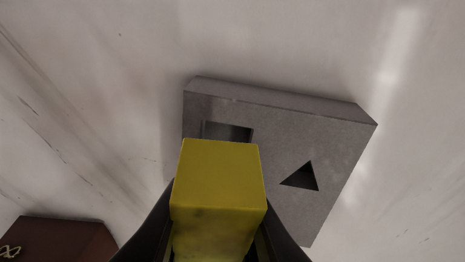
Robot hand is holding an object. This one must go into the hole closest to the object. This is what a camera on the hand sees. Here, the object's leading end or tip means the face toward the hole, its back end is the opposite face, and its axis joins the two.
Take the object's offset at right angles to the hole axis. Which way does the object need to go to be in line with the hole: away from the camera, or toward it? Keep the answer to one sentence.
It needs to go away from the camera.
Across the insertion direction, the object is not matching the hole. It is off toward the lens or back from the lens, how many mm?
Toward the lens, 13.1 mm.
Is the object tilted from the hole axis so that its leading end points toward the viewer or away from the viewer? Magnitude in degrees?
toward, 9.4°
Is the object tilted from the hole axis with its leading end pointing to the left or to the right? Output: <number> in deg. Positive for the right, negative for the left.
-8.5
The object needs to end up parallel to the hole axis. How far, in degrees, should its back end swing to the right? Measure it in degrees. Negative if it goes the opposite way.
-8.5
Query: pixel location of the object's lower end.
(214, 183)
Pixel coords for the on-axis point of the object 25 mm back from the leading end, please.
(212, 236)
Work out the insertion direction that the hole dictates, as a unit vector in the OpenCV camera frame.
[0.09, -0.49, 0.87]
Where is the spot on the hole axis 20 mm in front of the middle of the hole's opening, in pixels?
(216, 187)
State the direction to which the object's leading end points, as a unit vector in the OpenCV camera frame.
[-0.02, -0.65, 0.76]
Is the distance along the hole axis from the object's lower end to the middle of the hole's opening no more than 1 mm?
no
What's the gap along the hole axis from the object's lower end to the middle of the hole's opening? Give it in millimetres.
31.4 mm
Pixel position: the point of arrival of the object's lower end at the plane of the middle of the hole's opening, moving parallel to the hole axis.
(223, 147)
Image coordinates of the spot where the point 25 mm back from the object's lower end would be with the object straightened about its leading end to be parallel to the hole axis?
(204, 229)
